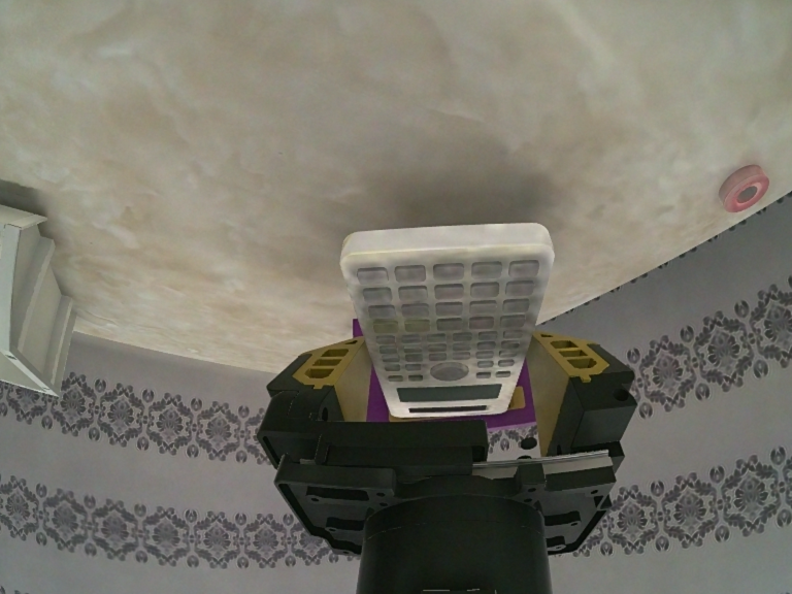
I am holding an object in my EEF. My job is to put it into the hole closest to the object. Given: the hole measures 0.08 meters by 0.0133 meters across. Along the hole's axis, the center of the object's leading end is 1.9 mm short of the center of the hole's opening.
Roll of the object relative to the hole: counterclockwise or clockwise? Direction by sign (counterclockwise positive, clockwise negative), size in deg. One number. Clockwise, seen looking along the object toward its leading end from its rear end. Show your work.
Across its leading end, its midline runs from [395, 410] to [501, 406]
Matched to the hole, that would run from [395, 413] to [501, 402]
So it's rolled about 4° clockwise
Answer: -4
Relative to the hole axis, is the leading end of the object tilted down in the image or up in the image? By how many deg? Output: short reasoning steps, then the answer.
Leading end at [448, 408]
50 mm back along its center line: [449, 378]
If it were straight, that would be at [448, 393]
The difference has a component of 15.6 px up in the image
At about 1.7 px/mm, that's 15.6 / 1.7 = 9.2 mm
Its rear end leans asin(9.2 / 50) = 11° that way, so its leading end points down in the image
Answer: 11° down
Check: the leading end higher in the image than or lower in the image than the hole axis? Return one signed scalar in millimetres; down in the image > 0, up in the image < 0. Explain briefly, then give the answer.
Leading end at [448, 408], hole at [456, 405]
Gap along the axis ≈ 1.9 mm
Pushed straight in, it lands at [448, 409]
Its miss has a component of 3.5 px down in the image
Scale that way ≈ 1.4 px/mm
Offset = 3.5 / 1.4 = 2.5 mm
Answer: +2.5
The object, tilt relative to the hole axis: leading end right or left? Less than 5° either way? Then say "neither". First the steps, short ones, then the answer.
Leading end at [448, 408]
50 mm back along its center line: [449, 378]
If it were straight, that would be at [448, 393]
The difference has a component of 1.2 px right
At about 1.76 px/mm, that's 1.2 / 1.76 = 0.7 mm
Its rear end leans asin(0.7 / 50) = 1° that way, so its leading end points left
Answer: neither
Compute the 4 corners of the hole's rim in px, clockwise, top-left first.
[399, 401], [511, 389], [514, 407], [400, 419]
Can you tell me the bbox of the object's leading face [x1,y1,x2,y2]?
[395, 398, 502, 418]
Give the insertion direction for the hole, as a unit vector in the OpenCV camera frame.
[0.14, 0.44, 0.89]
